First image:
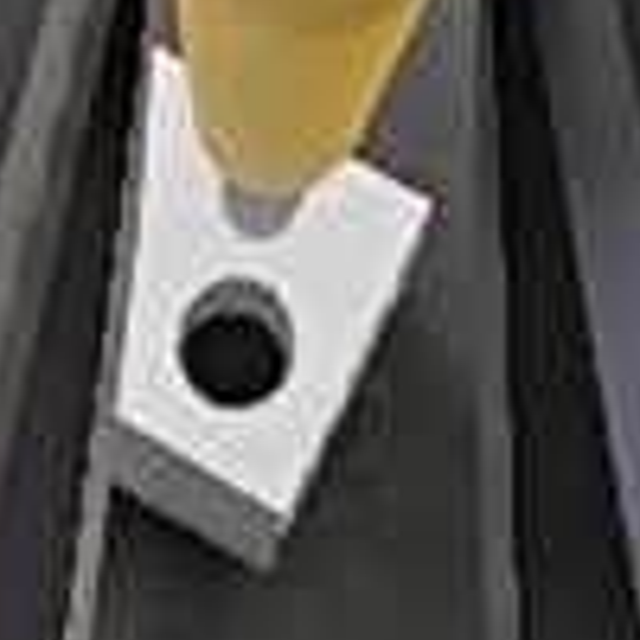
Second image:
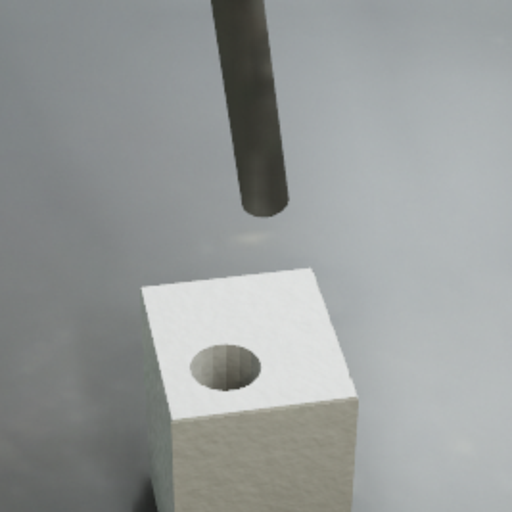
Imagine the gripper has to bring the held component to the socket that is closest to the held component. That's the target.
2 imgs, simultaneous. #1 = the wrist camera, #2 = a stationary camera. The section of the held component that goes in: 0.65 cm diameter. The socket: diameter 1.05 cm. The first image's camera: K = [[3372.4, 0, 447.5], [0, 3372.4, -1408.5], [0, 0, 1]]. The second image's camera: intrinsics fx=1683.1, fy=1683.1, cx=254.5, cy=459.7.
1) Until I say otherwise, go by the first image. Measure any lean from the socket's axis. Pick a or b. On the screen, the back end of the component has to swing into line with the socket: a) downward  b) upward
b
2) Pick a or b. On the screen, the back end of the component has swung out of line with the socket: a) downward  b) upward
a
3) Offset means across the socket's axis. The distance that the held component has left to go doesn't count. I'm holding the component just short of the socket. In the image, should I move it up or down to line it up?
down
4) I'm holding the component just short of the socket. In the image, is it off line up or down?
up
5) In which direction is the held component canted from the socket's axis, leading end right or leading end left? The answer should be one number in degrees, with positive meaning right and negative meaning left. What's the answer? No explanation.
1.3
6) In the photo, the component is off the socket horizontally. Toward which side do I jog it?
The left side
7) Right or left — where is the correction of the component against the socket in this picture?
Left
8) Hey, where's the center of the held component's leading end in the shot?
[260, 197]
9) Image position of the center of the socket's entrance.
[236, 342]
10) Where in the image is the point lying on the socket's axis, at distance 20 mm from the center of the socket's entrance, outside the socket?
[244, 300]
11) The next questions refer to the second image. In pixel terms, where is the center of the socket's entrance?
[225, 367]
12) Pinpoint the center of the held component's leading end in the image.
[265, 205]
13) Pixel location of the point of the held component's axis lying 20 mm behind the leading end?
[249, 85]
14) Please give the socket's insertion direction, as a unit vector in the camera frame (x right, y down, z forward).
[-0.01, 0.72, 0.69]
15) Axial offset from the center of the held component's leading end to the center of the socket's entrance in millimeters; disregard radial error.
27 mm
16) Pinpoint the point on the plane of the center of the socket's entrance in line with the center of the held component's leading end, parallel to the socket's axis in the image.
[263, 352]
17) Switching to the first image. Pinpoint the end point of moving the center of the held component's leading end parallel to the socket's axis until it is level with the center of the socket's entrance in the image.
[248, 260]
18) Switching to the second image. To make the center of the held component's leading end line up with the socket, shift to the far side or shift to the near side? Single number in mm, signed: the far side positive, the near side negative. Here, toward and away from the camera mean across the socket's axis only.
-3
